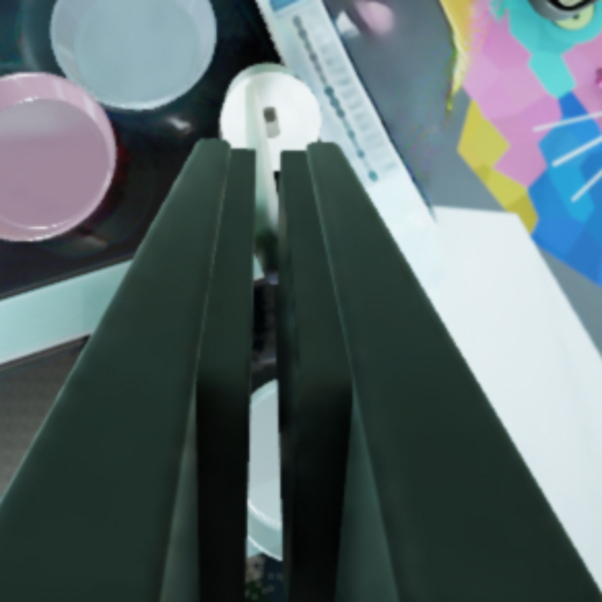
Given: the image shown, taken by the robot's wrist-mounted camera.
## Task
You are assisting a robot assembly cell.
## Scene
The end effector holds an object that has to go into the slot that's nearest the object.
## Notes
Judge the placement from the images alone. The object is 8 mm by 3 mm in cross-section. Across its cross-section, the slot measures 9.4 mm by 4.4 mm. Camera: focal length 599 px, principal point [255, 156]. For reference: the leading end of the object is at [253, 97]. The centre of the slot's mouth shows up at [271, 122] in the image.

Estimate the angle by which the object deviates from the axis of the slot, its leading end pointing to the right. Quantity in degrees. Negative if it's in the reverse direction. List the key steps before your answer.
Leading end at [253, 97]
50 mm back along its center line: [257, 137]
If it were straight, that would be at [255, 125]
The difference has a component of 1.9 px to the right
At about 4.84 px/mm, that's 1.9 / 4.84 = 0.4 mm
Its tail end leans asin(0.4 / 50) = 0° that way
So: 0
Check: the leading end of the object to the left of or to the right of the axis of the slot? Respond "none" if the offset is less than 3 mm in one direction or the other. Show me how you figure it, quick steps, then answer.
Leading end at [253, 97], slot at [271, 122]
Gap along the axis ≈ 0.4 mm
Pushed straight in, it lands at [253, 97]
Its miss has a component of 17.7 px to the left
Scale that way ≈ 3.45 px/mm
Offset = 17.7 / 3.45 = 5.1 mm
So: left
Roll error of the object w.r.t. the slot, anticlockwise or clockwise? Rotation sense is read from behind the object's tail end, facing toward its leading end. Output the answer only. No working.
anticlockwise
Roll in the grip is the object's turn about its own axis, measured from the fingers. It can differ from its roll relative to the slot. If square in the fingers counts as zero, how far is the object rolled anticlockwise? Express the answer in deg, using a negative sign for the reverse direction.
22
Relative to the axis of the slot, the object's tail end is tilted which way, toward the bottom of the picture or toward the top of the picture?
down
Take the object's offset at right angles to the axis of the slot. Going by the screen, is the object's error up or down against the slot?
The error is up on the screen.
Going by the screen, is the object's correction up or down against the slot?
The correction is down on the screen.
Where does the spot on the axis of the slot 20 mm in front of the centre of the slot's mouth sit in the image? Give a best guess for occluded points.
[273, 134]
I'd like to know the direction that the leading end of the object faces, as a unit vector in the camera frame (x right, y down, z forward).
[-0.02, -0.26, 0.97]
